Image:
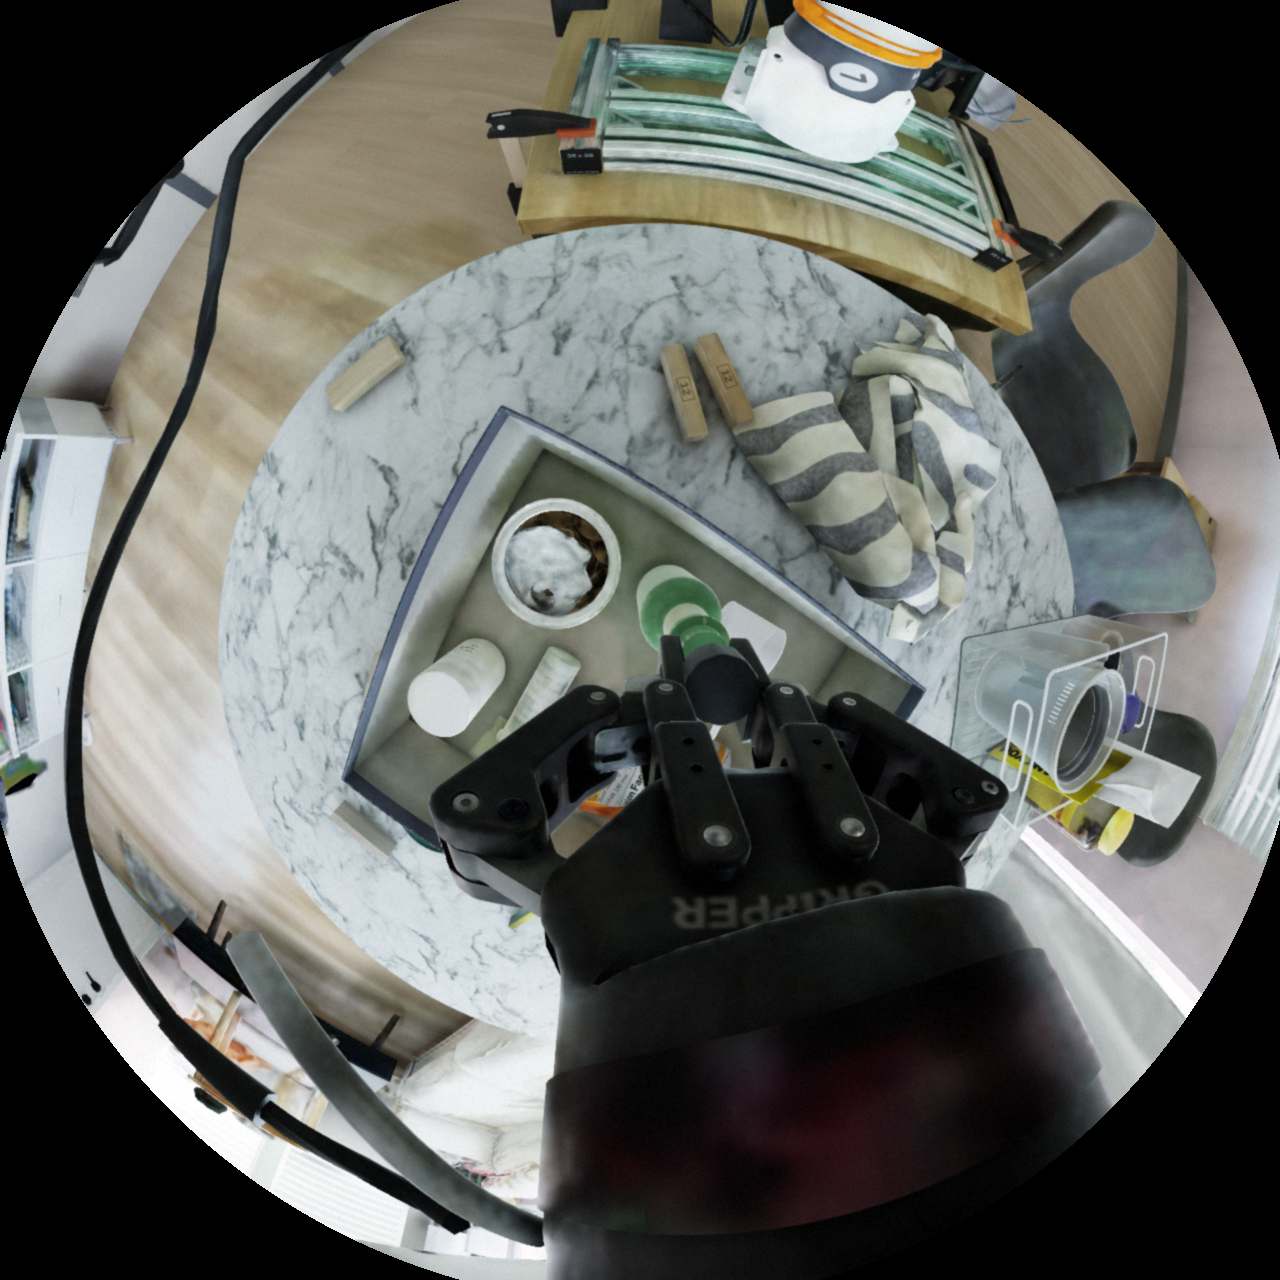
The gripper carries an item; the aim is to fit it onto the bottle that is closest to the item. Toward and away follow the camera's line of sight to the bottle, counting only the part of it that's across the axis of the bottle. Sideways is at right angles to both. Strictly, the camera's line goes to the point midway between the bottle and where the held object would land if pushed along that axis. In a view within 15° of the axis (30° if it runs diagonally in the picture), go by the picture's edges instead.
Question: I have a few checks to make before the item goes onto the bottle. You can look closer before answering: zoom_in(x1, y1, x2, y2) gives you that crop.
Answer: zoom_in(600, 560, 780, 740)
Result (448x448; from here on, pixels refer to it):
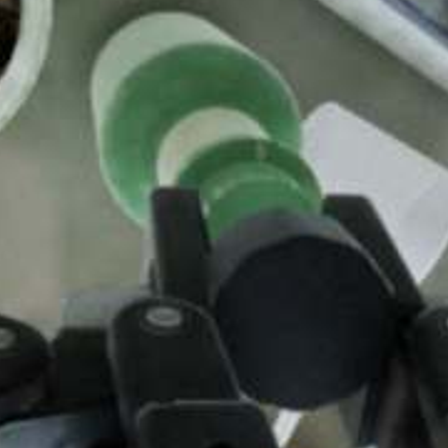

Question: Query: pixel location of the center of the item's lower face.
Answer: (283, 289)

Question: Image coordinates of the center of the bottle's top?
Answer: (261, 241)

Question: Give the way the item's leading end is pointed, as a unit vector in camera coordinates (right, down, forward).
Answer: [-0.01, -0.24, 0.97]

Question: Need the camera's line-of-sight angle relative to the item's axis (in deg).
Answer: 21

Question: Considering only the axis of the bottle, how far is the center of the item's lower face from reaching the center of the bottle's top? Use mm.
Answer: 37.2 mm

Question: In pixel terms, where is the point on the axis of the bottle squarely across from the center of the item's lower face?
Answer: (307, 318)

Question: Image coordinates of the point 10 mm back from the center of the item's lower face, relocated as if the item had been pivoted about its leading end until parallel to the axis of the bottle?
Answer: (297, 315)

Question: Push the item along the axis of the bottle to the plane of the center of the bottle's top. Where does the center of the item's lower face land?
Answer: (241, 217)

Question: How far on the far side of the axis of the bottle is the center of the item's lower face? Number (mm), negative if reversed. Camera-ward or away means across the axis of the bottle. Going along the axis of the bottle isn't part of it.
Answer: -5.2

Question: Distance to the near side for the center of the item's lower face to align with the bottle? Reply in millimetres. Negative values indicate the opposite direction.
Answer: -5.2

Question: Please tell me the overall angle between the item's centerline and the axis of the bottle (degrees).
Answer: 1
